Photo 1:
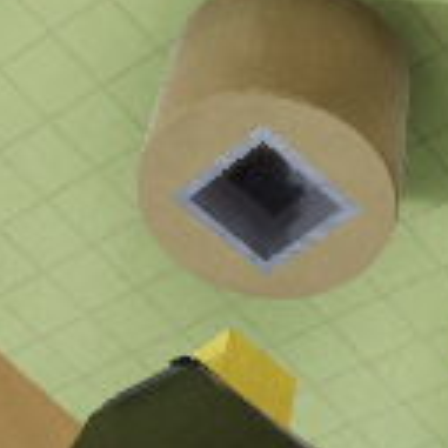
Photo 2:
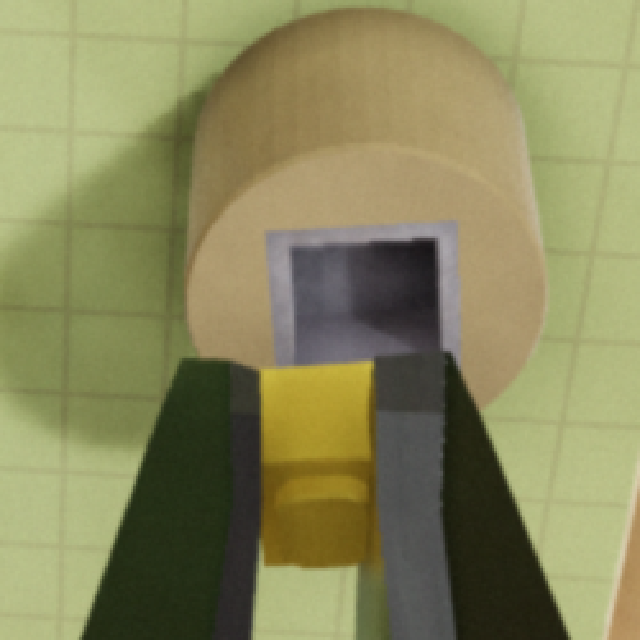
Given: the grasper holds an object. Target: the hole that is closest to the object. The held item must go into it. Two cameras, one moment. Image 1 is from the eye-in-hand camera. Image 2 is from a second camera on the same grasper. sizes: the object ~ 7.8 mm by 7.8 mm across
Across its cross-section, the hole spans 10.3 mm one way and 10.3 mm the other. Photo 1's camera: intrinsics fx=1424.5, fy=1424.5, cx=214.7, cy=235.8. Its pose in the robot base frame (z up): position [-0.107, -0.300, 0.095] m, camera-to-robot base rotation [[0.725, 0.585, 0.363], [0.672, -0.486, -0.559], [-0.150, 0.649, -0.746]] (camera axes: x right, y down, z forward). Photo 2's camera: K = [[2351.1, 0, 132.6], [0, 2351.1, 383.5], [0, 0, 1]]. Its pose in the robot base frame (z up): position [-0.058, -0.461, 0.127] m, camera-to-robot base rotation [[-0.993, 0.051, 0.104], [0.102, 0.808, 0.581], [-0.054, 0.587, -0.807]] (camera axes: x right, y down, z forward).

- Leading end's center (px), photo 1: [233, 373]
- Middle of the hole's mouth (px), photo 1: [264, 203]
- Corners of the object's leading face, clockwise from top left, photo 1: [170, 368], [229, 327], [296, 377], [236, 416]
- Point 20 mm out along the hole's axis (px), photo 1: [234, 356]
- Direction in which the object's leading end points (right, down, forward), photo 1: [0.16, -0.65, 0.74]
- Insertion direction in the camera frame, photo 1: [0.15, -0.65, 0.75]
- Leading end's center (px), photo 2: [322, 416]
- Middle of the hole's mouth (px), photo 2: [365, 305]
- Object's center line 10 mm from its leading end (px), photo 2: [324, 518]
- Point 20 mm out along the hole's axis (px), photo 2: [373, 487]
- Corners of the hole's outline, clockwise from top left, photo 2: [285, 246], [439, 237], [443, 362], [294, 370]
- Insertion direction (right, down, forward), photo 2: [0.05, -0.59, 0.81]
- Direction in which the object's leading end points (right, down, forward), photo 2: [0.06, -0.58, 0.81]
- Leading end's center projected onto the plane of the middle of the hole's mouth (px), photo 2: [319, 262]
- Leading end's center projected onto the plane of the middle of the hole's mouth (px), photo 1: [259, 241]
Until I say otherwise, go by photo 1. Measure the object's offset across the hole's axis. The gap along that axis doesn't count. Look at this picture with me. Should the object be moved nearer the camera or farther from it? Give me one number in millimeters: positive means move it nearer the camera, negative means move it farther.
+5 mm
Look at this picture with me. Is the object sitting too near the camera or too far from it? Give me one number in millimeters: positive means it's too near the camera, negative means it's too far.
-5 mm
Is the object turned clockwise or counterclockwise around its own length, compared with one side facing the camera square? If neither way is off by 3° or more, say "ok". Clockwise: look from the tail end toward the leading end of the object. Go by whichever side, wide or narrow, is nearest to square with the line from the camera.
Clockwise
